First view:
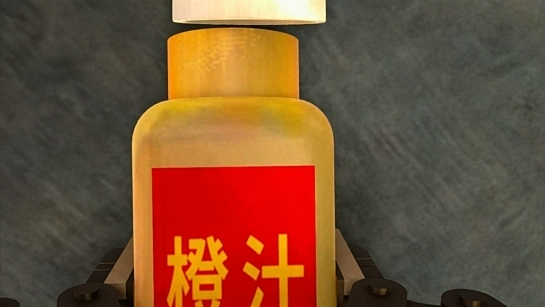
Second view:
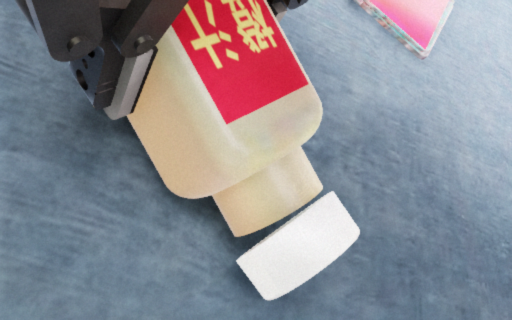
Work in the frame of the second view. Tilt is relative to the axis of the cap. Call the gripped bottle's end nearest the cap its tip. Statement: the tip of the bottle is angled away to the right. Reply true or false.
false

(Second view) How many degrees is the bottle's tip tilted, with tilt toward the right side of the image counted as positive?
-7°

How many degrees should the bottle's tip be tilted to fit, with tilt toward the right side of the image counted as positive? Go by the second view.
7°

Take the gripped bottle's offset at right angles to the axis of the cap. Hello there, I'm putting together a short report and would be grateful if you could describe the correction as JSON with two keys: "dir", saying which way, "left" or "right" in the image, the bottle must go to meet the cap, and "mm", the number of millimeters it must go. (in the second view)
{"dir": "left", "mm": 1.3}

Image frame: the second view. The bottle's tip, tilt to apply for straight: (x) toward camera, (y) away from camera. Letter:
x

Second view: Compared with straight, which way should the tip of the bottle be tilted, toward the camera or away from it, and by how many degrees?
Toward the camera, 10°

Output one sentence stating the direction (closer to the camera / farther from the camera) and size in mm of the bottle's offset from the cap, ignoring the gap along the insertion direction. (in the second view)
The bottle is 5.7 mm farther from the camera.

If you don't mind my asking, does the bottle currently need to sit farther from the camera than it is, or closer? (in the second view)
closer

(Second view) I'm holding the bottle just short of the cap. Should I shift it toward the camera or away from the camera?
I should shift it toward the camera.
